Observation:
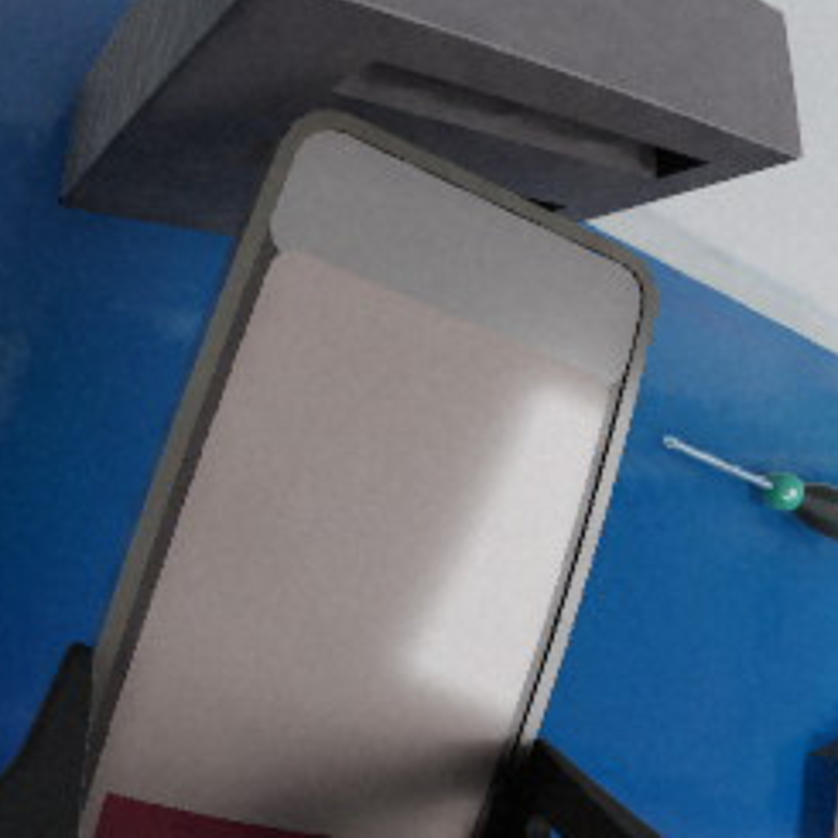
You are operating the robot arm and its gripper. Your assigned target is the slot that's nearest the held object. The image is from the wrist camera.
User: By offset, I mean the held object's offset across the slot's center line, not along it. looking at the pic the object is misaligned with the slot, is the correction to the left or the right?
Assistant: to the right
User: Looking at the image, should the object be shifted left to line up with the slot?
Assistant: No
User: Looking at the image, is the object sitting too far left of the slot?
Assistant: Yes
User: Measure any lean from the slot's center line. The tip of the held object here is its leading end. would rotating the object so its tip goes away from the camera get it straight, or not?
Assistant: no
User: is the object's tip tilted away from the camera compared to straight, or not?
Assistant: yes
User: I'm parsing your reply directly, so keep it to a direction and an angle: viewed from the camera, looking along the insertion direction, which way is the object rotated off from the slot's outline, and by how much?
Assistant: counterclockwise 9°
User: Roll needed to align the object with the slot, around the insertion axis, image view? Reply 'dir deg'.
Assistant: cw 9
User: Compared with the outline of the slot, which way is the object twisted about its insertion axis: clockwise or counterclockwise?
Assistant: It's twisted counterclockwise.
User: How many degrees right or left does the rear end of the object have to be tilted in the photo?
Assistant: 15° right.
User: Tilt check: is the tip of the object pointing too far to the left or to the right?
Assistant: right
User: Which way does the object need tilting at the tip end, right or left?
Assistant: Left
